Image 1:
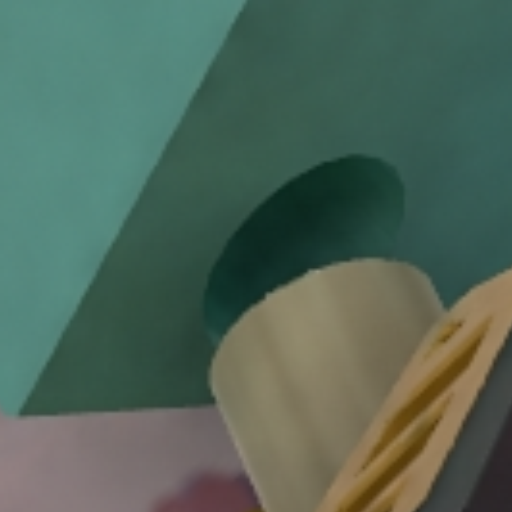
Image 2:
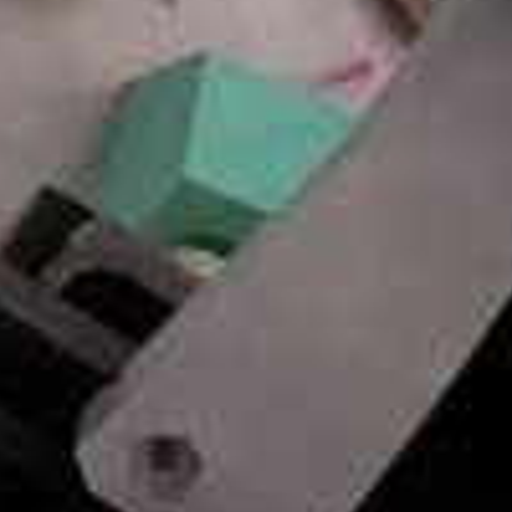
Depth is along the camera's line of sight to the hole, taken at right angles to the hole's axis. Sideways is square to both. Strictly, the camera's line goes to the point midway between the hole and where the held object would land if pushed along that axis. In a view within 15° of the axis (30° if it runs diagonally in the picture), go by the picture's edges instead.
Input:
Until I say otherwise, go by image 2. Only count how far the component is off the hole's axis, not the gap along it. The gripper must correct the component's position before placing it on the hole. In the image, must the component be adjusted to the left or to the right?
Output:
To the right

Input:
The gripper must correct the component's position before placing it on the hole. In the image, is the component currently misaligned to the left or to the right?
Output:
To the left

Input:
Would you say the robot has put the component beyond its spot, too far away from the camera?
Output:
No

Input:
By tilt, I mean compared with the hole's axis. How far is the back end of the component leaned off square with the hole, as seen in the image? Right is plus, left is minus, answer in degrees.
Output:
-9°

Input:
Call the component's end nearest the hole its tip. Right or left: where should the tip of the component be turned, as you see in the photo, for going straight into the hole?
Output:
left

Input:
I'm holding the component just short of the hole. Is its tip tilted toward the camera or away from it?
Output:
Away from the camera.
